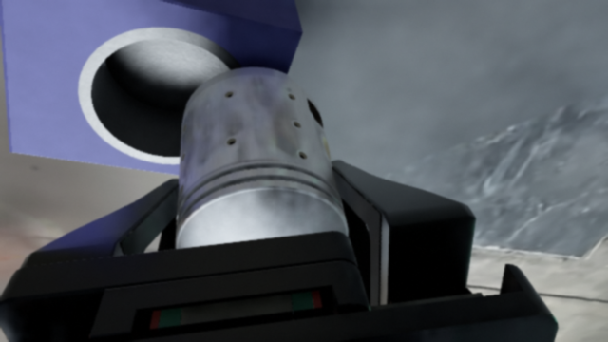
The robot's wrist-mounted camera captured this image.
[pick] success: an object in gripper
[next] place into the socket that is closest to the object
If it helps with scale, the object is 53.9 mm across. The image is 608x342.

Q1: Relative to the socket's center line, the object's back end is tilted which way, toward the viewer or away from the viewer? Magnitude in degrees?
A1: 0°
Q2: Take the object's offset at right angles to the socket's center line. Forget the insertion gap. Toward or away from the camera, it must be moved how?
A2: Toward the camera
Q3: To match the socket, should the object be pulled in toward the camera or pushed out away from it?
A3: Pulled in
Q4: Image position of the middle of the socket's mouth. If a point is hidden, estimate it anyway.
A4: (169, 103)
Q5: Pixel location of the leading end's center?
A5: (252, 125)
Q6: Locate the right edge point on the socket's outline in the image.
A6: (242, 105)
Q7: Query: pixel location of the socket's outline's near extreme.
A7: (164, 38)
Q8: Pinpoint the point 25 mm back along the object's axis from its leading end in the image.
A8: (256, 170)
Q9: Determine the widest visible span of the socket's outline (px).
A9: 152 px
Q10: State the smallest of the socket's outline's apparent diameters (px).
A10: 117 px
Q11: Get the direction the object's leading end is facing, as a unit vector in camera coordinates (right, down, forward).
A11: [-0.13, -0.71, 0.69]
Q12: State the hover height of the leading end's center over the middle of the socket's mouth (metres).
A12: 0.0029 m
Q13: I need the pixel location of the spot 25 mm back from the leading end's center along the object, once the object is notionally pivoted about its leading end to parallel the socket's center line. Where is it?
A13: (256, 170)
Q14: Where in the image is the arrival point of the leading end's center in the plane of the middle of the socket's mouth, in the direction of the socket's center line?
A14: (252, 120)
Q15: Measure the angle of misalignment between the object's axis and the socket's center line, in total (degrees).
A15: 0°
